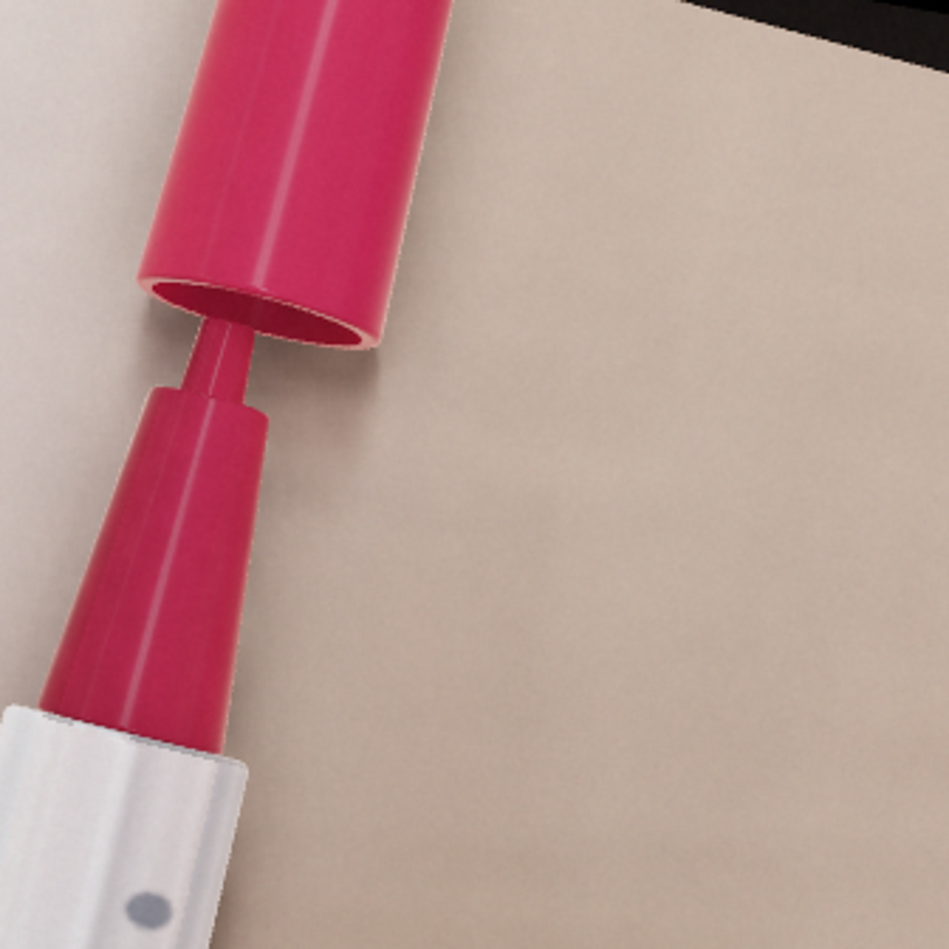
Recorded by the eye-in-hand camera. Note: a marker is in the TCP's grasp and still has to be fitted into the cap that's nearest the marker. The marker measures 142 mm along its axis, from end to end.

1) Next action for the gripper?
It's lined up and straight, so push it straight in.
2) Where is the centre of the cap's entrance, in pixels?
[256, 314]
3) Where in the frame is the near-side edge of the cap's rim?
[261, 297]
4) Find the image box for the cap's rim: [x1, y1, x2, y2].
[151, 282, 362, 345]
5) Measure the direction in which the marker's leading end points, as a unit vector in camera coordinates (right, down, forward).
[0.23, -0.91, 0.34]
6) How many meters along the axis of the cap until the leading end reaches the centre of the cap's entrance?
0.0014 m
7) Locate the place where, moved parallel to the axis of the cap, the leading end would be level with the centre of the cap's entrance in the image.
[234, 303]
